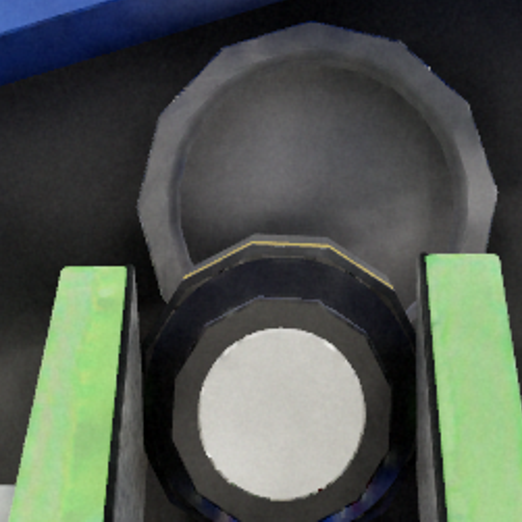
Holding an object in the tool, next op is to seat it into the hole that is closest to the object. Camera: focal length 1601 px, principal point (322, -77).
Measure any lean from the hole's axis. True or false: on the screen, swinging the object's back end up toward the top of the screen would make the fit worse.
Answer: False
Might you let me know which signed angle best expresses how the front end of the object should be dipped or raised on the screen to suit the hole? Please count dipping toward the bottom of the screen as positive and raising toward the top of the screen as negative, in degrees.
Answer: +6°
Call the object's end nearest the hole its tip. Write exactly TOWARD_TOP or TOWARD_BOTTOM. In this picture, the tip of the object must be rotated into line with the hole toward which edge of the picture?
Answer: TOWARD_BOTTOM
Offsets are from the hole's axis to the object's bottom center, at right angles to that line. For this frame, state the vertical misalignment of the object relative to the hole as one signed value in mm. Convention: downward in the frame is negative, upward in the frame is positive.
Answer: -17.8 mm
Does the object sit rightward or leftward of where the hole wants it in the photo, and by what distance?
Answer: Leftward, 3.5 mm
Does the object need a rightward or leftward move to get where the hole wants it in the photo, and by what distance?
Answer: Rightward, 3.5 mm
